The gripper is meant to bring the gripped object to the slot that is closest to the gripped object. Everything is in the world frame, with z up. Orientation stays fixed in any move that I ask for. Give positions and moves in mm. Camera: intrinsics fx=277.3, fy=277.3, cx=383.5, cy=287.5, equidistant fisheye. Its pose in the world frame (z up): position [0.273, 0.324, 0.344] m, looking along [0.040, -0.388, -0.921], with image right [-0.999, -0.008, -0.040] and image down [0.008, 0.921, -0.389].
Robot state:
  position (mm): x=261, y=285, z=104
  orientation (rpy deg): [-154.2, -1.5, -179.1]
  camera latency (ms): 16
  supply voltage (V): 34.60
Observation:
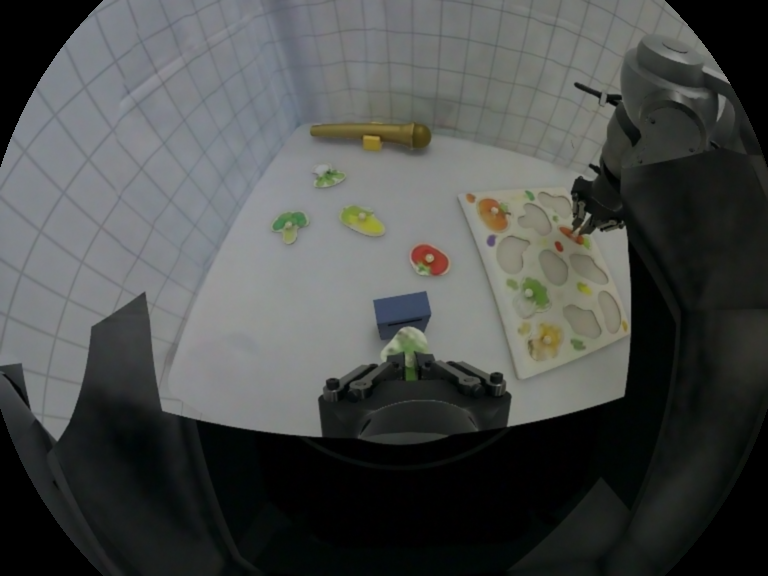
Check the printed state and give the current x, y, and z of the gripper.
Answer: x=261, y=285, z=104
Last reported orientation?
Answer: [-154.2, -1.5, -179.1]
